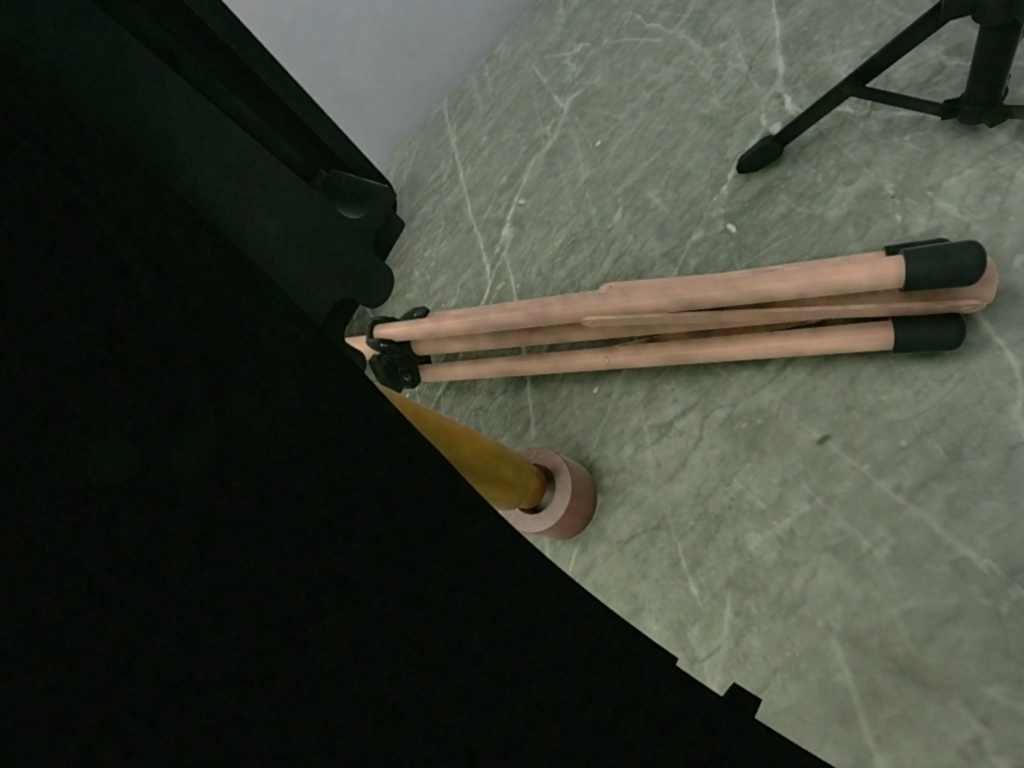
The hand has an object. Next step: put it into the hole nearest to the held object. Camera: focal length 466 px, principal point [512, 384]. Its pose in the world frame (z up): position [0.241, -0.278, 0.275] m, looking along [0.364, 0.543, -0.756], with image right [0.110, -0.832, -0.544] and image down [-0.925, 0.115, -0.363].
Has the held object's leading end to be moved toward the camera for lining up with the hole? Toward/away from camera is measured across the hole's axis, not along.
Yes

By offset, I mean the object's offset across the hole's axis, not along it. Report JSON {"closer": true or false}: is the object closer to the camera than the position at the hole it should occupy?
{"closer": false}

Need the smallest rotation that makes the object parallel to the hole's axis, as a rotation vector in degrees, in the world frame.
[-3, 2, 0]

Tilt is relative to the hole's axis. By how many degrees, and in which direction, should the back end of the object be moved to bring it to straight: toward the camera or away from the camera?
3°, away from the camera

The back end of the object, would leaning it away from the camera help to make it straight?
Yes

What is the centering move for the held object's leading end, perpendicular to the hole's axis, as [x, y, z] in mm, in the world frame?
[-0.3, -1.7, 0.0]

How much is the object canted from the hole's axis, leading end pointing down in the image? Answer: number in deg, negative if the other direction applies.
-1

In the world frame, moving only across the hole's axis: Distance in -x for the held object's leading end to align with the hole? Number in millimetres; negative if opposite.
0.3

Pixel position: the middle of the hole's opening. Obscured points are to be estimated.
[533, 488]

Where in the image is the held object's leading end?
[528, 487]

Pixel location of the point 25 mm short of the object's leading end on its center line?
[504, 478]

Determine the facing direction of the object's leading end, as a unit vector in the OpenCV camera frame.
[0.51, 0.34, 0.79]

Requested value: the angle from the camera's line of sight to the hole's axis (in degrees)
33°

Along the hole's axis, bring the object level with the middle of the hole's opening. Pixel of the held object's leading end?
[530, 487]
